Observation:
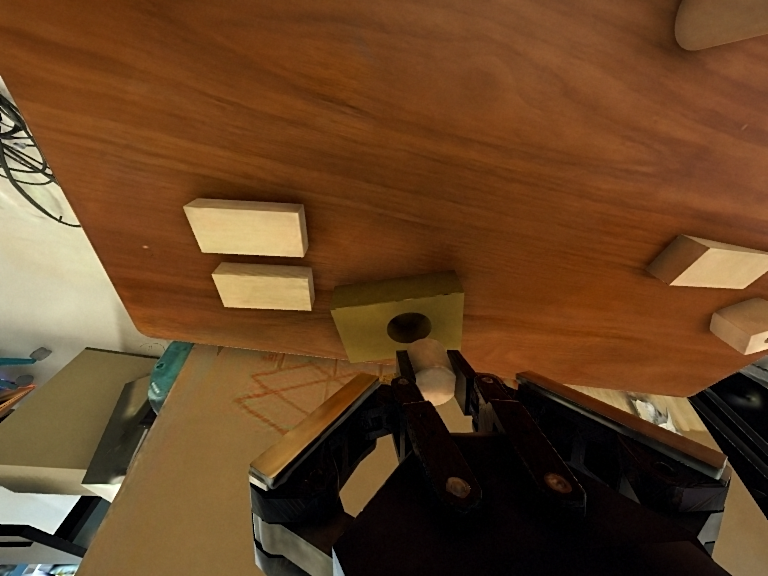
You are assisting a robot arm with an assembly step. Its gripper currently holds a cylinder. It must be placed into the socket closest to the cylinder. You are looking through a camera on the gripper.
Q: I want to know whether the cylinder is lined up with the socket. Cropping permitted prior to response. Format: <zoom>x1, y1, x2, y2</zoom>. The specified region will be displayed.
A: <zoom>360, 270, 510, 420</zoom>
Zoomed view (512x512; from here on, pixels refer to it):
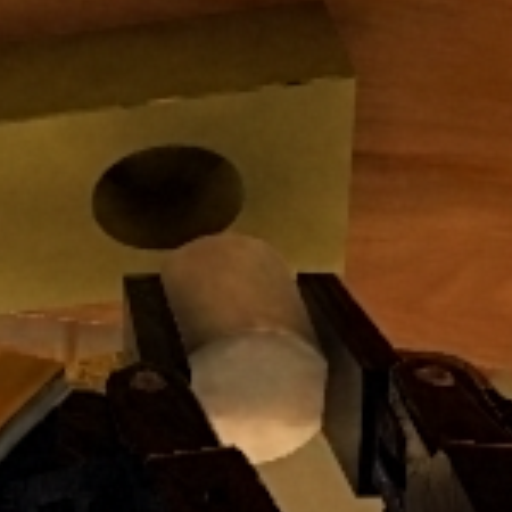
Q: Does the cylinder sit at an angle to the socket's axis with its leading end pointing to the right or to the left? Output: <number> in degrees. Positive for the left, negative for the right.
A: +3
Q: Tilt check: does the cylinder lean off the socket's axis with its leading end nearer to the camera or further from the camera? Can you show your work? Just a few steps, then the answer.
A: Leading end at (221, 294)
20 mm back along its center line: (241, 362)
If it were straight, that would be at (238, 385)
The difference has a component of 17.6 px nearer to the camera
At about 3.1 px/mm, that's 17.6 / 3.1 = 5.7 mm
Its rear end leans asin(5.7 / 20) = 17° that way, so its leading end points further from the camera
Answer: further
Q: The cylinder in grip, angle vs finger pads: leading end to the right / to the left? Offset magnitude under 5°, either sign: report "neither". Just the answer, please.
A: neither
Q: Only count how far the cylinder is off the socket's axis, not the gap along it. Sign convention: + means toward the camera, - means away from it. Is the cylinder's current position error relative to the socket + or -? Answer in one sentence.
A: The error is -.
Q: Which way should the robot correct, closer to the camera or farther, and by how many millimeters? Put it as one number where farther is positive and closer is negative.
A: -11.1 mm
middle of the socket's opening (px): (168, 200)
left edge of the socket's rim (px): (92, 212)
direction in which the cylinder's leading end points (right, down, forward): [-0.03, -0.36, 0.93]
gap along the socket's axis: 16.6 mm
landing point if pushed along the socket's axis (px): (209, 230)
